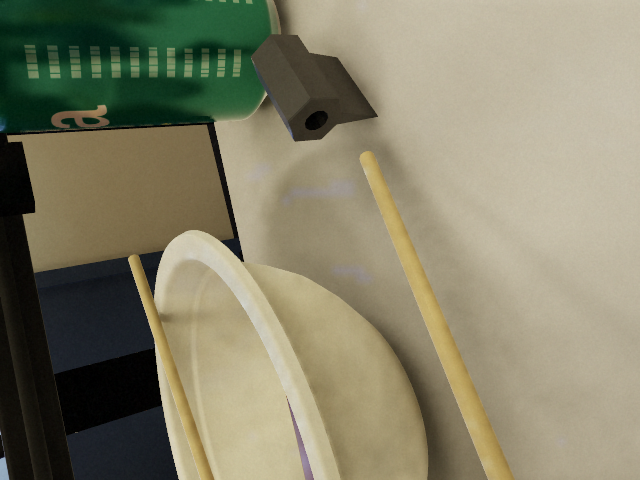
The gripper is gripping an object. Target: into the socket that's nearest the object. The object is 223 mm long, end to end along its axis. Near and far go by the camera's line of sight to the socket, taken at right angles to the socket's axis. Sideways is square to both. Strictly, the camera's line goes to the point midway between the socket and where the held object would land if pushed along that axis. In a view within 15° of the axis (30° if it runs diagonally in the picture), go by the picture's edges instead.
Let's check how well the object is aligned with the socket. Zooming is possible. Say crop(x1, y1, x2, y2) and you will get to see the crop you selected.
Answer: crop(270, 70, 420, 220)
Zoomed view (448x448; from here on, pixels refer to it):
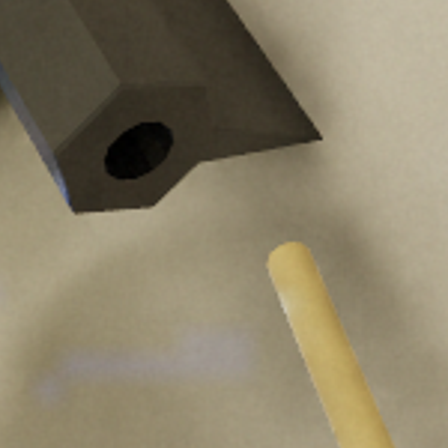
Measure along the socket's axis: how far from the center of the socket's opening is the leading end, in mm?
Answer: 16.7 mm
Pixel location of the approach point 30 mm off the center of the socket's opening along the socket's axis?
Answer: (273, 370)
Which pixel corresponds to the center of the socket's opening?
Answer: (139, 151)
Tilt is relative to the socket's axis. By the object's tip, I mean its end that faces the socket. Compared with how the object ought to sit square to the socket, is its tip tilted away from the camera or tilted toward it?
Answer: Away from the camera
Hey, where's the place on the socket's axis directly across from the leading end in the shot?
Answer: (210, 268)
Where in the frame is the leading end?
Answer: (287, 257)
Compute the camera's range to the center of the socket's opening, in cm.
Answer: 16.8 cm
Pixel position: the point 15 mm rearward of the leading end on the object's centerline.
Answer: (329, 358)
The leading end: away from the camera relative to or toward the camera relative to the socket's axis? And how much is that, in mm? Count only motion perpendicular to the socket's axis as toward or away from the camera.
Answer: away, 5.9 mm
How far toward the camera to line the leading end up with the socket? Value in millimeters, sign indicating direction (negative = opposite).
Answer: +5.9
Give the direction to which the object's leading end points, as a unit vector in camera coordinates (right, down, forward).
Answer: [-0.21, -0.73, 0.65]
